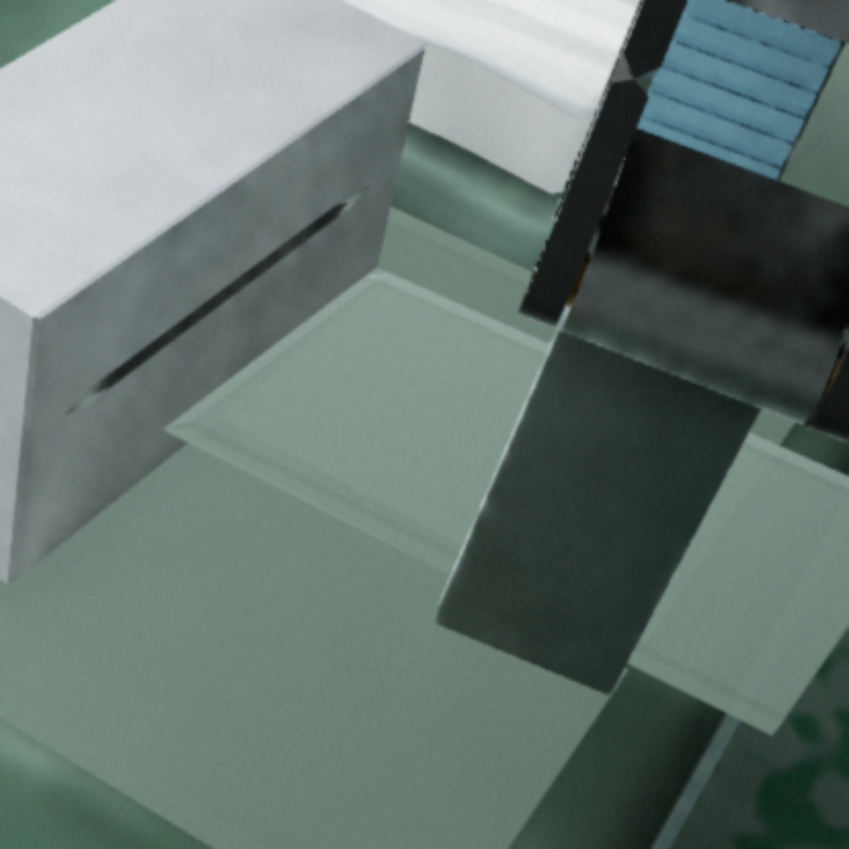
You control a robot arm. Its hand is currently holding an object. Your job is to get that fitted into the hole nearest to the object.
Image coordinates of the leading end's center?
(276,343)
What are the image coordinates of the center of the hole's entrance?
(227,292)
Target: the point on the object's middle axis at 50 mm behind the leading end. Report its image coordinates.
(577,484)
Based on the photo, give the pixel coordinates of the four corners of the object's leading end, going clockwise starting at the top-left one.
(167,424), (374,267), (373,272), (166,429)
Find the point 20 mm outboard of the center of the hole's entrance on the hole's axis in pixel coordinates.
(332,355)
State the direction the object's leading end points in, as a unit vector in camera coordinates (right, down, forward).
[-0.81, -0.38, 0.44]
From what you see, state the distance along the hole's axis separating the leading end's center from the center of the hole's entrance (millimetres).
12.4 mm
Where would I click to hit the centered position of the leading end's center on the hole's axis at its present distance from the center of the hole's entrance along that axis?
(291,331)
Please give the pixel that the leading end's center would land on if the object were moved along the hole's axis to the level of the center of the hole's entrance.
(212,304)
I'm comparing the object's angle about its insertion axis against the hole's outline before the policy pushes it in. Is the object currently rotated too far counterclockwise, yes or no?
No.
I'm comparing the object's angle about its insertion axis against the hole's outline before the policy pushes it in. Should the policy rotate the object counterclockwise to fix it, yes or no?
Yes.
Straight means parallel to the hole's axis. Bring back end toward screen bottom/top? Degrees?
Toward screen bottom, 5°
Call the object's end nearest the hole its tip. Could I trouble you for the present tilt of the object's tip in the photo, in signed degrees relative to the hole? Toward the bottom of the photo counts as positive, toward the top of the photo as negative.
+5°
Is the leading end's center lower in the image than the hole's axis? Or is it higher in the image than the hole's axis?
Lower
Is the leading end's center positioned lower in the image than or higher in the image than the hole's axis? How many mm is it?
Lower, 2.8 mm
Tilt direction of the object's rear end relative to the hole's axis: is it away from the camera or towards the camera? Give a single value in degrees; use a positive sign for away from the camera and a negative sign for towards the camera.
1
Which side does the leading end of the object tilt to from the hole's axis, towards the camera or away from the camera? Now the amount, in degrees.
Towards, 1 degree
